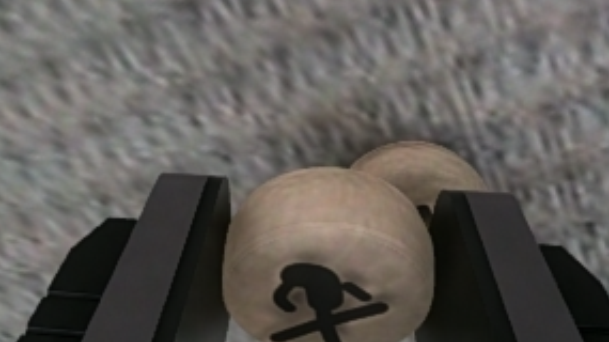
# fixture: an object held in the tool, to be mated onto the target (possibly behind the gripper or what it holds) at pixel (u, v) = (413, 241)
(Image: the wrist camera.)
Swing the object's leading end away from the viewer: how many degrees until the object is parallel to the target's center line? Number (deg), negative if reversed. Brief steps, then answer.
Leading end at [327, 235]
10 mm back along its center line: [325, 299]
If it were straight, that would be at [326, 289]
The difference has a component of 11.7 px away from the viewer
At about 6.85 px/mm, that's 11.7 / 6.85 = 1.7 mm
Its tail end leans asin(1.7 / 10) = 10° that way, so its leading end points toward the viewer
Answer: +10
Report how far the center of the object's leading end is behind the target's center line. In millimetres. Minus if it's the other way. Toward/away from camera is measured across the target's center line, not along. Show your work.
Leading end at [327, 235], target at [413, 241]
Gap along the axis ≈ 11.1 mm
Pushed straight on, it lands at [327, 188]
Its miss has a component of 60.4 px toward the viewer
Scale that way ≈ 5.65 px/mm
Offset = 60.4 / 5.65 = 10.7 mm
Answer: -10.7
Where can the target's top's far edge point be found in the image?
[417, 300]
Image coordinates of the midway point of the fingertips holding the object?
[327, 286]
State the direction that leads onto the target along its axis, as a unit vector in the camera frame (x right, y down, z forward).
[0.07, -0.51, 0.86]
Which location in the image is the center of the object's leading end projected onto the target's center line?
[424, 292]
